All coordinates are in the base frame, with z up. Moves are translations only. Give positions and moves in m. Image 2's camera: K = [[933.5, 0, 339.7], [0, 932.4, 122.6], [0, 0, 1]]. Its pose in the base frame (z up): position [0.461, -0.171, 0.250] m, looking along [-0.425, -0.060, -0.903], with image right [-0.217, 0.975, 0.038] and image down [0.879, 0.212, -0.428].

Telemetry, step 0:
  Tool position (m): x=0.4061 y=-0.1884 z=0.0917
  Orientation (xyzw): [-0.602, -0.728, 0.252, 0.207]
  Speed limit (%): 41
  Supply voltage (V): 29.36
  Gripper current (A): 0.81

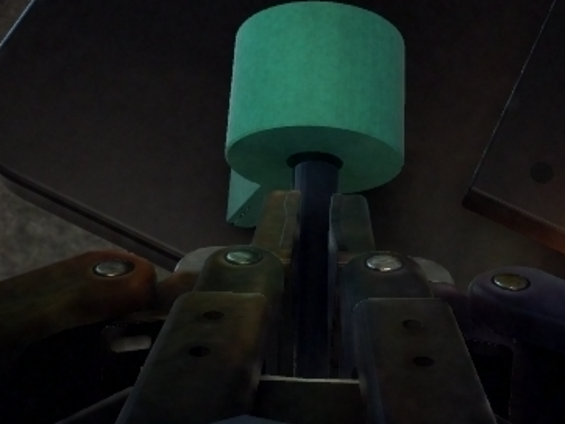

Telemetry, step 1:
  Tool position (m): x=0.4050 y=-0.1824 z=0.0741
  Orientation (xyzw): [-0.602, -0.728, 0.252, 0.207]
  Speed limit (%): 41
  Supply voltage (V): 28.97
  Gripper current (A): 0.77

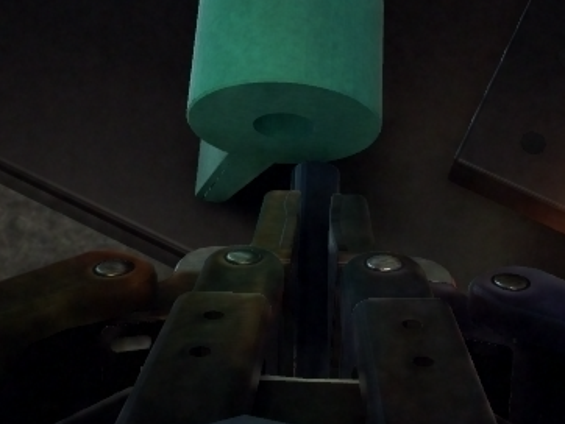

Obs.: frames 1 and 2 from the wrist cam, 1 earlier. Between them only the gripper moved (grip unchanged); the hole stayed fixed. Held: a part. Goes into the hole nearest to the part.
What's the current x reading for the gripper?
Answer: 0.4050
